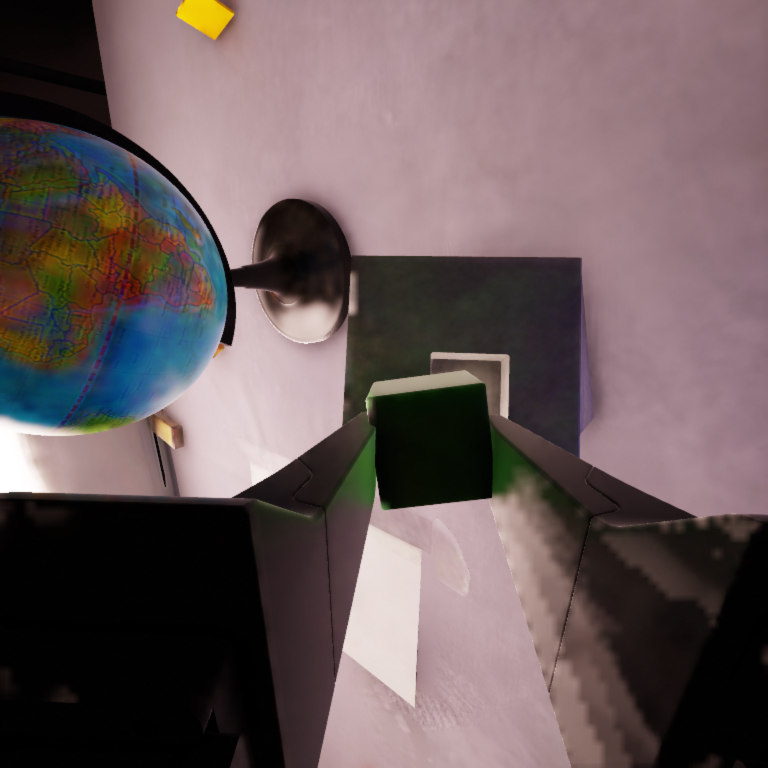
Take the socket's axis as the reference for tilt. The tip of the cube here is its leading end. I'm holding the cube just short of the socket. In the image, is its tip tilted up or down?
Up
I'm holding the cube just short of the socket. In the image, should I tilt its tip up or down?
Down
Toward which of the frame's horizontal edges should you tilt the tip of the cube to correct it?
Toward the bottom edge
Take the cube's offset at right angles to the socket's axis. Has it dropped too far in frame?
Yes
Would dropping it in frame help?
No
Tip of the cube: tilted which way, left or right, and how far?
3° to the left
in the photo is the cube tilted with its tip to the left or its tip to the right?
left
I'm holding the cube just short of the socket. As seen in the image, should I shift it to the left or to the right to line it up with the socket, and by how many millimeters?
To the right, 15 mm
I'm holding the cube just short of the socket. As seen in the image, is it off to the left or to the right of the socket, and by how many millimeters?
To the left, 15 mm
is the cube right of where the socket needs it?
no
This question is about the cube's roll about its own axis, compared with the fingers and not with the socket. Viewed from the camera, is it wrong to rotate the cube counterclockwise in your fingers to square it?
Yes
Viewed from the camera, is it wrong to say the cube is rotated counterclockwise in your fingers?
No
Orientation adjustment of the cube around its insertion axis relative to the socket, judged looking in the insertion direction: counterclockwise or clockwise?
clockwise
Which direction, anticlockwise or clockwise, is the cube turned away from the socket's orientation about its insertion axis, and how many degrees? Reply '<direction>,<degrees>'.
anticlockwise,10
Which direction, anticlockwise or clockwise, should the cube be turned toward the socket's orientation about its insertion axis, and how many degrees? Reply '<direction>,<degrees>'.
clockwise,10
